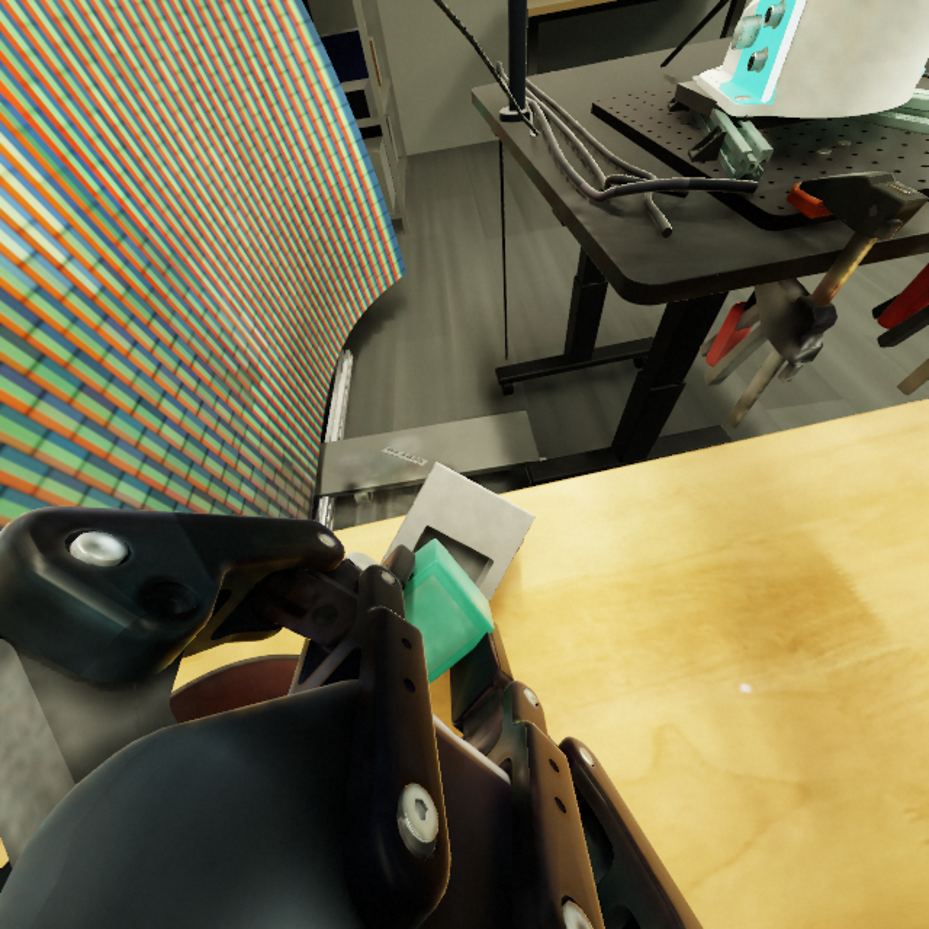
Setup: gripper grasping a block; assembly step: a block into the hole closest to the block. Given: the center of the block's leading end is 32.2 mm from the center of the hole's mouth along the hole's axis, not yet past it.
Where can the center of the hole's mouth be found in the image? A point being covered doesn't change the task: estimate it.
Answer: (443, 574)
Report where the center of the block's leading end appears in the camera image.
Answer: (430, 593)
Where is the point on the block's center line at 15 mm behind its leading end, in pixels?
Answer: (429, 610)
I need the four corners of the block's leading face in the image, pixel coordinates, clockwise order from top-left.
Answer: (372, 586), (436, 535), (488, 600), (425, 650)
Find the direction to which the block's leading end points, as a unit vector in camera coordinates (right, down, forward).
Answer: [-0.05, -0.05, 1.00]
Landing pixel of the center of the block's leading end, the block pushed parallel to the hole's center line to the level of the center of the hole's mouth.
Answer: (435, 570)
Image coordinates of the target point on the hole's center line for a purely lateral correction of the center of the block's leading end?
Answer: (440, 598)
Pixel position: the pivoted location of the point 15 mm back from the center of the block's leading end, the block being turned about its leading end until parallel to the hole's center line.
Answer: (428, 608)
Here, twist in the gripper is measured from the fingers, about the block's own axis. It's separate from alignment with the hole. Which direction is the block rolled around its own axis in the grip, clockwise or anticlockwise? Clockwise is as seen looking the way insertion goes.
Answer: Clockwise
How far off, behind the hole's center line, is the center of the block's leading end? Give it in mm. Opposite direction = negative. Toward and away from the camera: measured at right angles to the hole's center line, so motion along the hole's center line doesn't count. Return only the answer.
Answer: -1.2
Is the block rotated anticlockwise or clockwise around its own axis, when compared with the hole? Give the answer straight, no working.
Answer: Clockwise
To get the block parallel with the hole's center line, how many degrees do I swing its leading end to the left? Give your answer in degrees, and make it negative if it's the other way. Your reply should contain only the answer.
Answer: -2
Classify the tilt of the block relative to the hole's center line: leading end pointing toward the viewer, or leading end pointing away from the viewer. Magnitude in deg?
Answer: 3° toward
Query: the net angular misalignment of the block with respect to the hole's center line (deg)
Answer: 3
